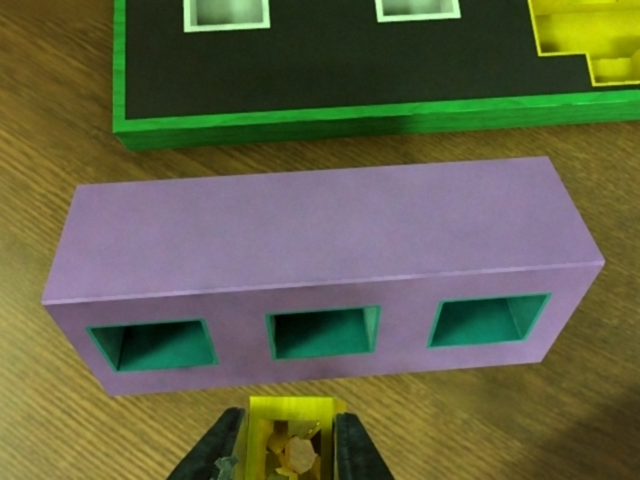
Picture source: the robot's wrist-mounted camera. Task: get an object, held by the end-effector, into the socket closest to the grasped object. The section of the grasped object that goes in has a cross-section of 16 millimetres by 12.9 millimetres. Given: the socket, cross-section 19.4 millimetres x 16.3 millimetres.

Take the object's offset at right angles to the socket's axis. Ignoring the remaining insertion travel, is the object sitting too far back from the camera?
Yes.
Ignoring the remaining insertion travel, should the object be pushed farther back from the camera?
No.
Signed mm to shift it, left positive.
-5.5 mm
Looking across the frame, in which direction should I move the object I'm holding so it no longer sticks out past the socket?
To the right.
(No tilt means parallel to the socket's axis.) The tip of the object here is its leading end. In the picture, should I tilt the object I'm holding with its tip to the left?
Yes
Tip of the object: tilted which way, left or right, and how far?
6° to the right
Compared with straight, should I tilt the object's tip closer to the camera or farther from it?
Farther from the camera.
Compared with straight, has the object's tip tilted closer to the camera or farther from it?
Closer to the camera.
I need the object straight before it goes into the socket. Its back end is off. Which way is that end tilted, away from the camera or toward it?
Away from the camera.
